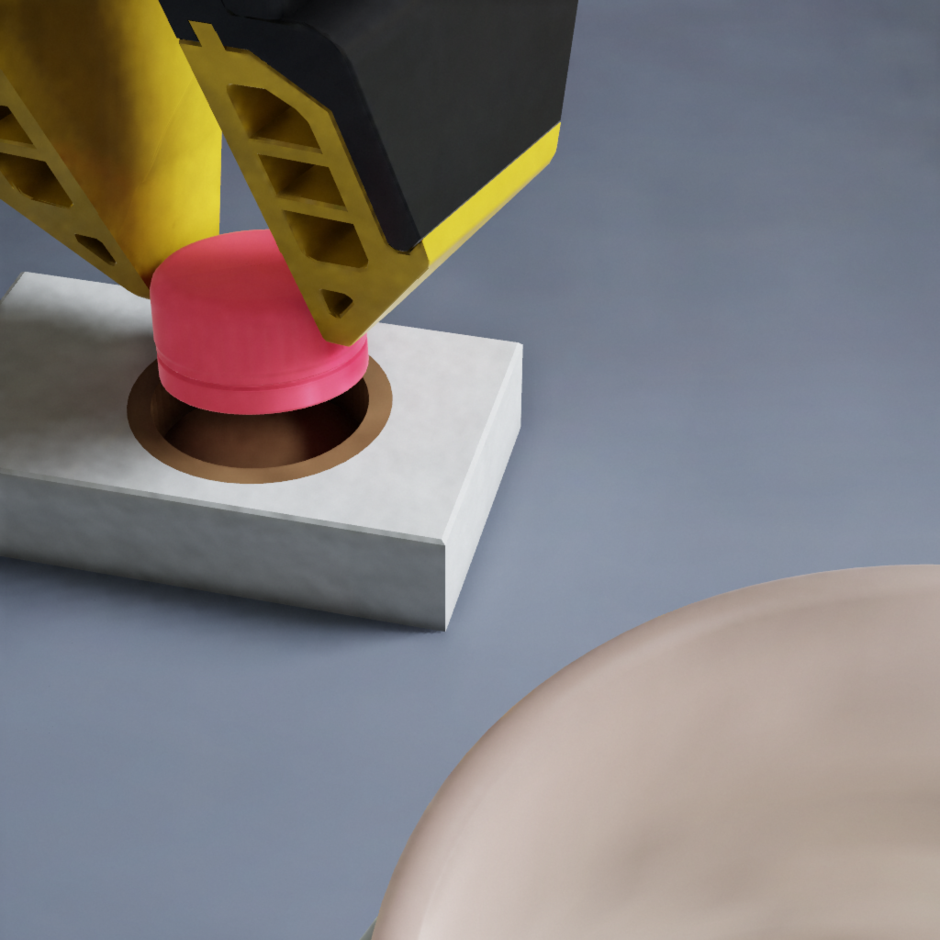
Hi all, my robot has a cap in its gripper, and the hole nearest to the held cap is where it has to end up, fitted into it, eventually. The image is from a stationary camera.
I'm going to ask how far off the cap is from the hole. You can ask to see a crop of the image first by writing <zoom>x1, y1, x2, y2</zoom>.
<zoom>110, 210, 500, 600</zoom>
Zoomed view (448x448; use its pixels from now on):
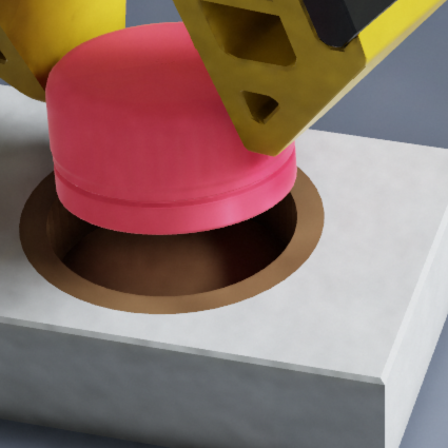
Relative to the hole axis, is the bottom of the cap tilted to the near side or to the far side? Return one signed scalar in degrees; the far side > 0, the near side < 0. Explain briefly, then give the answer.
If it were straight, the cap would be seen about 54° from end-on
It's seen about 64° from end-on
Its top leans 64 - 54 = 10° to the far side, so its bottom points to the near side
Final answer: -10
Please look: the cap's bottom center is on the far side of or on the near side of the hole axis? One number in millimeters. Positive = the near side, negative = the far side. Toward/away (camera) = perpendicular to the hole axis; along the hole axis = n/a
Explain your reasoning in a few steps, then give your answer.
Bottom at [177, 181], hole at [172, 218]
Gap along the axis ≈ 2.8 mm
Pushed straight in, it lands at [178, 198]
Its miss has a component of 19.4 px to the far side
Scale that way ≈ 4.56 px/mm
Offset = 19.4 / 4.56 = 4.3 mm
Final answer: -4.3
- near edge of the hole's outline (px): [177, 296]
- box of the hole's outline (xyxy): [46, 146, 297, 296]
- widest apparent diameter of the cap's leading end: 241 px
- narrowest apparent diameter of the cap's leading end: 104 px
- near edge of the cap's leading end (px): [180, 235]
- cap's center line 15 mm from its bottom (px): [168, 75]
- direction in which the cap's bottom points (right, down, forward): [0.03, 0.88, 0.48]
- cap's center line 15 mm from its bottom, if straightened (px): [170, 84]
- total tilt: 10 degrees
